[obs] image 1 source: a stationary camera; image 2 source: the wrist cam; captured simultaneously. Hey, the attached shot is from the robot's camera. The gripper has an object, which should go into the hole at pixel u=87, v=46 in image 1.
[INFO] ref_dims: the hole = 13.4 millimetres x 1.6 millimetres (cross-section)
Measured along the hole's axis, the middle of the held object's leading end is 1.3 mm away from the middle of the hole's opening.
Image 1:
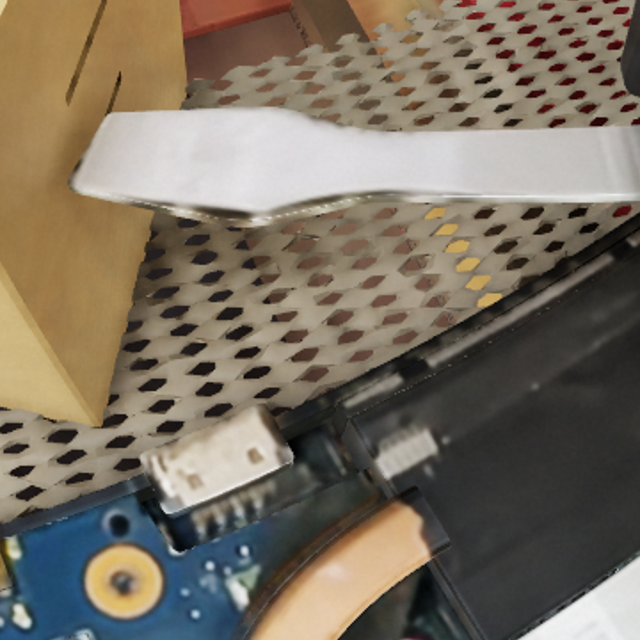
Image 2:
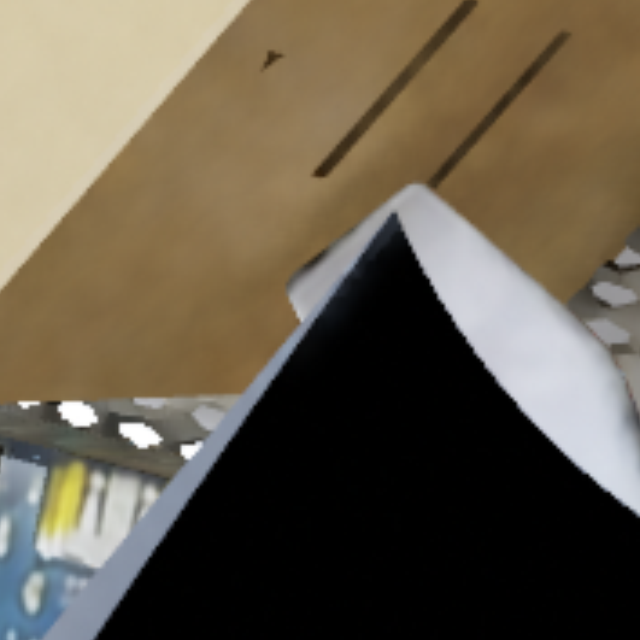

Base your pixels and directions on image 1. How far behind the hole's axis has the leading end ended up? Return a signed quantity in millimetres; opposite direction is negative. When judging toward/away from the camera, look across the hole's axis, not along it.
-2
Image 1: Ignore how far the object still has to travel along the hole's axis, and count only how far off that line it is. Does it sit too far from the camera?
No.
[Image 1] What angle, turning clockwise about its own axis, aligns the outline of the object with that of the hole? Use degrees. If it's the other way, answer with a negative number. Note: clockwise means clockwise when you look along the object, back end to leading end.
-12
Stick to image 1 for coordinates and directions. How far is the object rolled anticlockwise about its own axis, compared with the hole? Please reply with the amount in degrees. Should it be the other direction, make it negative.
-12
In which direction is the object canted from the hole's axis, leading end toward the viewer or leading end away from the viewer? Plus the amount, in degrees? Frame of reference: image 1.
5° away
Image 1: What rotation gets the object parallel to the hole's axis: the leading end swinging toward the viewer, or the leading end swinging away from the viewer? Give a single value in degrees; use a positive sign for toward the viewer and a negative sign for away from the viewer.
5
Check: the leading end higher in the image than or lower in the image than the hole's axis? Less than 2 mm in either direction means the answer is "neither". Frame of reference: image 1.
lower
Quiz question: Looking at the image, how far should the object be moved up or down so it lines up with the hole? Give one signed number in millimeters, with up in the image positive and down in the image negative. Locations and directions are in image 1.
+10 mm
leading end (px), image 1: (80, 151)
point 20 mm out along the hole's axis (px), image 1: (299, 74)
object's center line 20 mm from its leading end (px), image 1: (300, 161)
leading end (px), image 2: (343, 227)
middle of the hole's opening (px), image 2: (395, 88)
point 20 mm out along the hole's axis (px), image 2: (631, 350)
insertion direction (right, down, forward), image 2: [-0.66, -0.64, 0.40]
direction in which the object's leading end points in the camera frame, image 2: [-0.63, -0.58, 0.52]
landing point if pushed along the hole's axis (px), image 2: (329, 211)
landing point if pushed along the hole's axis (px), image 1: (67, 149)
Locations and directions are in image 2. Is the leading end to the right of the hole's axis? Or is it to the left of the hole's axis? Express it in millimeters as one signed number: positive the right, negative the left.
-7
